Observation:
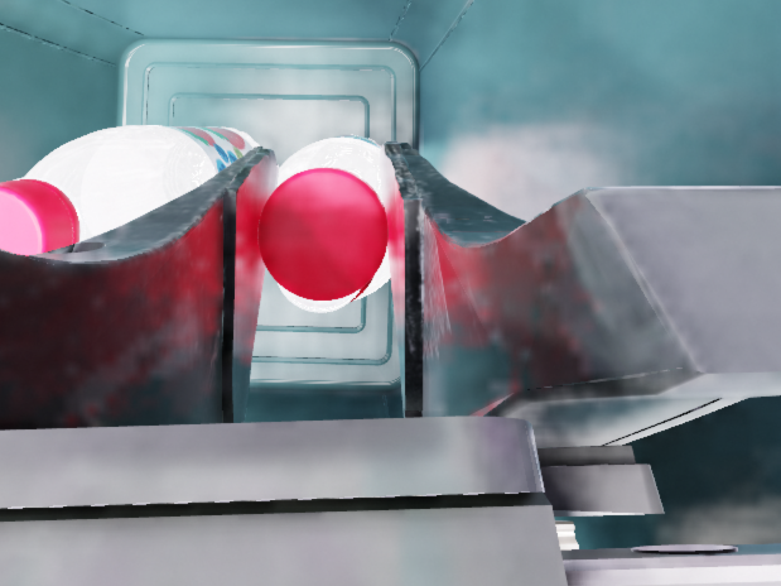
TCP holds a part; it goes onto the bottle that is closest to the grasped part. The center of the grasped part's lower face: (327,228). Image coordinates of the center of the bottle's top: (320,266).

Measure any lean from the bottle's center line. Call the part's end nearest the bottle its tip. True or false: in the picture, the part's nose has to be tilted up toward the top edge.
True
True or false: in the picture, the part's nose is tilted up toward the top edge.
False
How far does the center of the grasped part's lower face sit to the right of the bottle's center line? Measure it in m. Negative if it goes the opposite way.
+0.0022
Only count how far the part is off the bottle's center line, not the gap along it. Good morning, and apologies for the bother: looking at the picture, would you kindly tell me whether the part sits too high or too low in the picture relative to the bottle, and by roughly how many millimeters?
Too high, by 10.7 mm
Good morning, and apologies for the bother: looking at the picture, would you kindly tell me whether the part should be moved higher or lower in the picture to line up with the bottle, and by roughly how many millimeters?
Lower, by 10.7 mm
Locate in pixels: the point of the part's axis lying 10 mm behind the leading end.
(323,232)
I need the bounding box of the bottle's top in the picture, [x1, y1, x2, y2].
[273, 219, 366, 313]
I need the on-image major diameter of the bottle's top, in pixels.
94
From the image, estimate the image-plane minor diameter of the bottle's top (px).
92
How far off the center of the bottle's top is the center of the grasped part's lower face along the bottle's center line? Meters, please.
0.0032 m
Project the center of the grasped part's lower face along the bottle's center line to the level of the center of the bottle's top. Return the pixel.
(328,226)
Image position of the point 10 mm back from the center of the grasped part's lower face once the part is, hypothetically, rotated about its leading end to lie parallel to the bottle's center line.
(323,236)
